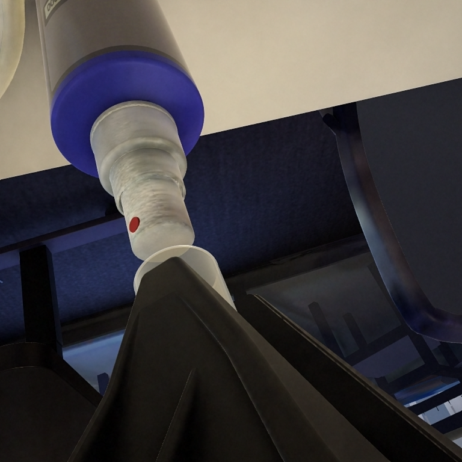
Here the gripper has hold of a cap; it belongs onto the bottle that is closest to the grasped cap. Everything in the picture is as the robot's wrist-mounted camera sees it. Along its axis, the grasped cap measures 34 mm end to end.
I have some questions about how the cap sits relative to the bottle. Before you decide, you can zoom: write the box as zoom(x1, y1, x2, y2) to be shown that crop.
zoom(110, 180, 280, 350)
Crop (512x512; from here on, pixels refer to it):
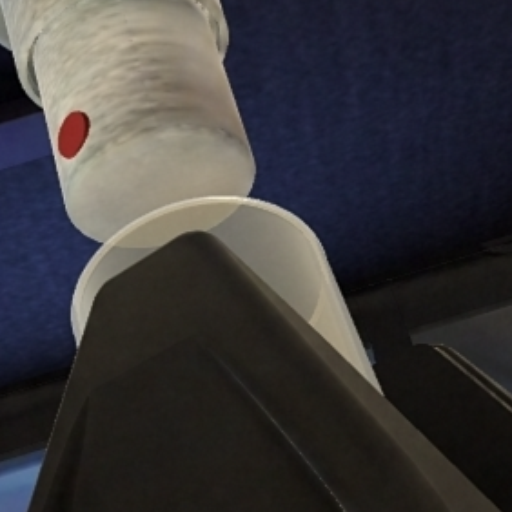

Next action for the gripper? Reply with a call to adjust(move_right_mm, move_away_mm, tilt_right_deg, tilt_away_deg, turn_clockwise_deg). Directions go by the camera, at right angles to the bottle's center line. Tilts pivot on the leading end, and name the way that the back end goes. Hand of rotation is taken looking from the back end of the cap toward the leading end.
adjust(-0.7, -0.4, 0, 17, 0)
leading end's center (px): (203, 299)
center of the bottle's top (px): (164, 195)
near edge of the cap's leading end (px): (174, 201)
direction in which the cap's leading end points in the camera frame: [-0.29, -0.56, 0.77]
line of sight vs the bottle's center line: 54 deg
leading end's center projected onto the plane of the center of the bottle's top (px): (172, 195)
